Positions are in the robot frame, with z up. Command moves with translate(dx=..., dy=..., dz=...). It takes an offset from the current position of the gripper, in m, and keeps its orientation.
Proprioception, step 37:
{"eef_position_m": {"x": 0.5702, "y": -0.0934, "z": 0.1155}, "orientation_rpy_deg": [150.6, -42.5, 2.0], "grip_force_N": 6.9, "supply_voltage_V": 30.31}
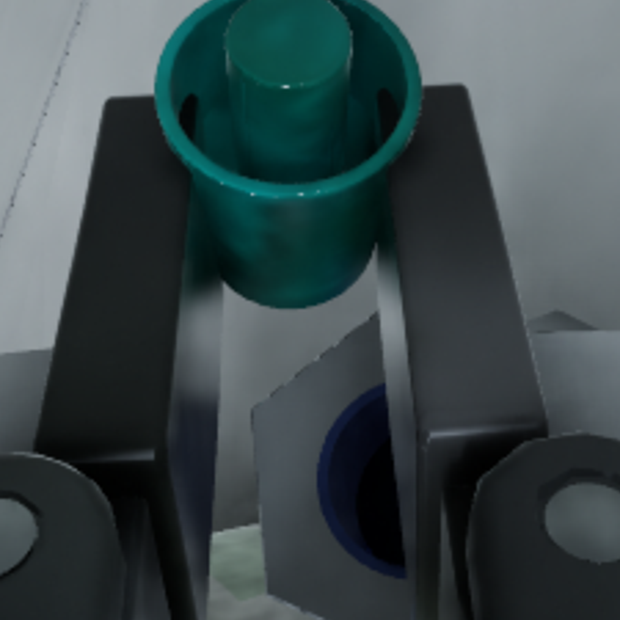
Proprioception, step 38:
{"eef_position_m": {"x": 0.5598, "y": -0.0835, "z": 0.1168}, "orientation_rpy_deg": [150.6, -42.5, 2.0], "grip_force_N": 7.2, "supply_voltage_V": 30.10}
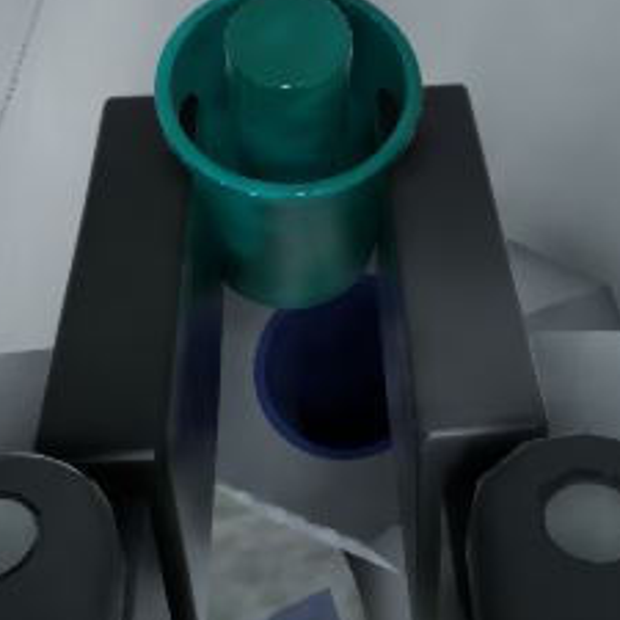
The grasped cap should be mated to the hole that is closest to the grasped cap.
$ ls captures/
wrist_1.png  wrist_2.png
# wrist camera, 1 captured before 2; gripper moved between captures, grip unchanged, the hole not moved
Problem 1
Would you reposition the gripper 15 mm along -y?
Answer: translate(dx=0.0000, dy=-0.0150, dz=0.0000)

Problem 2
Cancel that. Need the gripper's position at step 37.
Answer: {"x": 0.5702, "y": -0.0934, "z": 0.1155}

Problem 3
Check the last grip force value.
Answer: 7.2 N
